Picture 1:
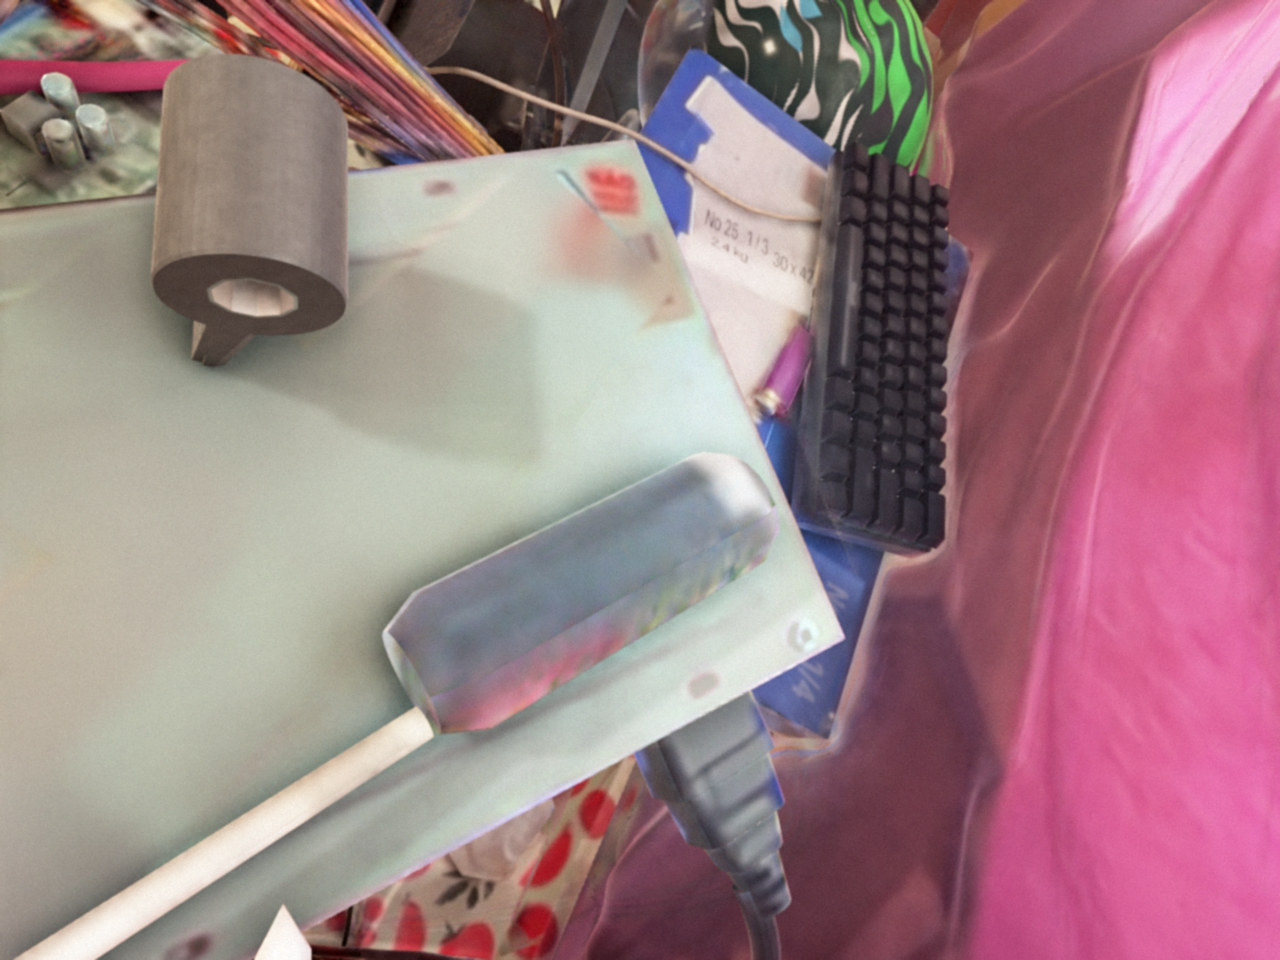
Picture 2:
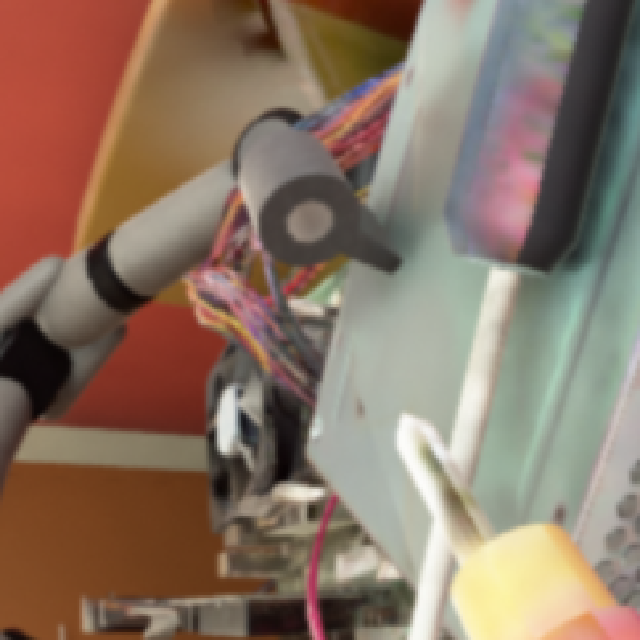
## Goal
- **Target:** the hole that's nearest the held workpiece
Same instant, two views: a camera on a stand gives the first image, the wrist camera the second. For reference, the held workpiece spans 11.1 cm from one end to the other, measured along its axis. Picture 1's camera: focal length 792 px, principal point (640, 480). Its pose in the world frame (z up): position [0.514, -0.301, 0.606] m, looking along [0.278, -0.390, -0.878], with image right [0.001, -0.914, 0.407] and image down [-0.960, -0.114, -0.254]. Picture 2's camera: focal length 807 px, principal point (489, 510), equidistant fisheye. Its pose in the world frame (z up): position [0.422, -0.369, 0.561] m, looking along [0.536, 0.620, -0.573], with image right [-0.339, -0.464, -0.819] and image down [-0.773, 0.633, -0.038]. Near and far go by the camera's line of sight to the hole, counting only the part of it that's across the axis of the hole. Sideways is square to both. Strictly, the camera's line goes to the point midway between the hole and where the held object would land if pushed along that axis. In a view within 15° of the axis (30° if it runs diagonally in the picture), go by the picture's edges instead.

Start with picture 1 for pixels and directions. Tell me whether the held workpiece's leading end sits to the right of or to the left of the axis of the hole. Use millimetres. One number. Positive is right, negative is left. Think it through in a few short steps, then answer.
Leading end at (283, 904), hole at (253, 298)
Gap along the axis ≈ 69.7 mm
Pushed straight in, it lands at (295, 287)
Its miss has a component of 41.1 px right
Scale that way ≈ 8.87 px/mm
Offset = 41.1 / 8.87 = 4.6 mm
Answer: 4.6
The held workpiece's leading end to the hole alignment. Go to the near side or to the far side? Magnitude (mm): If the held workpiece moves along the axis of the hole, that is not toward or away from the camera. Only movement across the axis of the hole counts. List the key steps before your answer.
Picture 1: leading end at (283, 904), hole at (253, 298)
Picture 2: leading end at (402, 413), hole at (309, 221)
Let g be the gap along the axis, d the offset away from picture 1's camera, and s the offset to the right in picture 1
s ≈ 4.6 mm
In picture 1 it looks 60.5 mm out along the axis: 0.9 g + 0.44 d - 0.01 s = 60.5
In picture 2 it looks -0.1 mm across the axis (right is positive): 0.73 d + 0.68 s = -0.1
Solving: g = 69.4 mm, d = -4.4 mm
Answer: 4.4 mm to the far side
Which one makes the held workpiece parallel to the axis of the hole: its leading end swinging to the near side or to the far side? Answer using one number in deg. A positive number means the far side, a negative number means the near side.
2
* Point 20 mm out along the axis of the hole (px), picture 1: (248, 450)
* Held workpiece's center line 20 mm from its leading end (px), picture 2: (460, 516)
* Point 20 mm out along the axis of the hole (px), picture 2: (332, 268)
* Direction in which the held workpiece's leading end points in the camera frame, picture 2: [-0.42, -0.70, 0.58]
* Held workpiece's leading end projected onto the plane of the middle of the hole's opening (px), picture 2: (297, 197)
